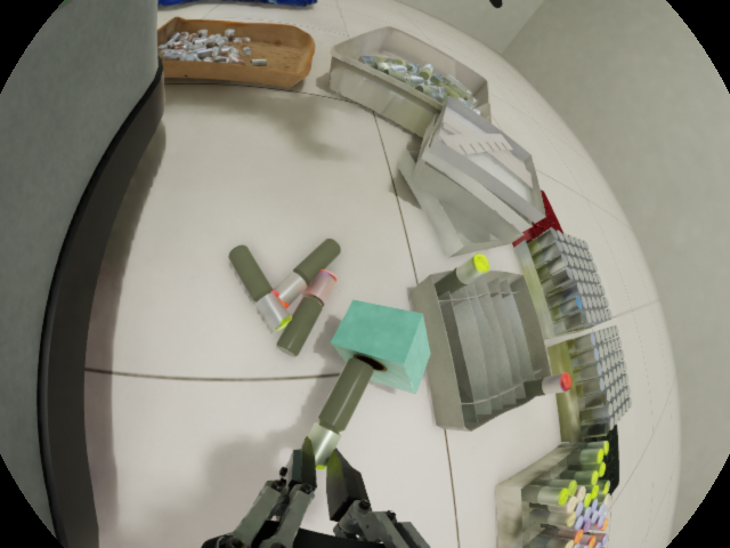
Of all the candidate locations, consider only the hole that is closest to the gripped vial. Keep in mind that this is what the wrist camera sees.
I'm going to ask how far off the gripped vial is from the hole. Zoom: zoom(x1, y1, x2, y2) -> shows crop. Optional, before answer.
zoom(270, 320, 430, 480)
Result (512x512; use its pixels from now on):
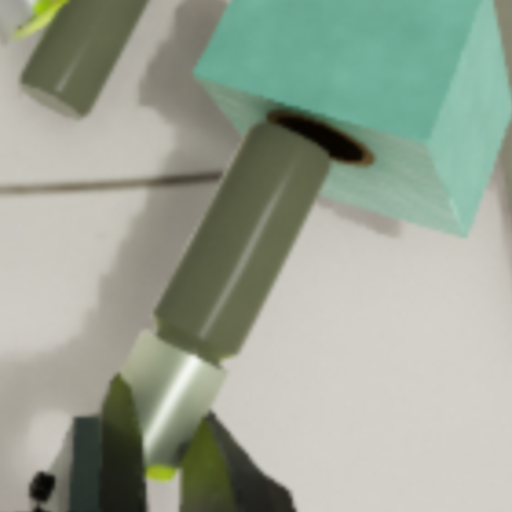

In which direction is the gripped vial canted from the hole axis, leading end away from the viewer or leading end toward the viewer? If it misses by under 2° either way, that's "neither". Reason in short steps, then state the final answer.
If it were straight, the gripped vial would be seen about 74° from end-on
It's seen about 78° from end-on
Its rear end leans 78 - 74 = 4° away from the viewer, so its leading end points toward the viewer
So: toward

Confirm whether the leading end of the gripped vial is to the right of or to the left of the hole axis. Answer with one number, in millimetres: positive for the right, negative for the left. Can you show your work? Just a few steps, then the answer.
Leading end at (293, 141), hole at (320, 139)
Gap along the axis ≈ 2.2 mm
Pushed straight in, it lands at (297, 132)
Its miss has a component of 23.5 px to the left
Scale that way ≈ 4.64 px/mm
Offset = 23.5 / 4.64 = 5.1 mm
So: -5.1
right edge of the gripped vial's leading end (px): (334, 160)
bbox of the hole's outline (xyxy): [276, 116, 364, 161]
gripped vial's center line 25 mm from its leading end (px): (241, 243)
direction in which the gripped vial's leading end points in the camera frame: [0.42, -0.77, 0.48]
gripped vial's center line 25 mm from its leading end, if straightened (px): (244, 244)
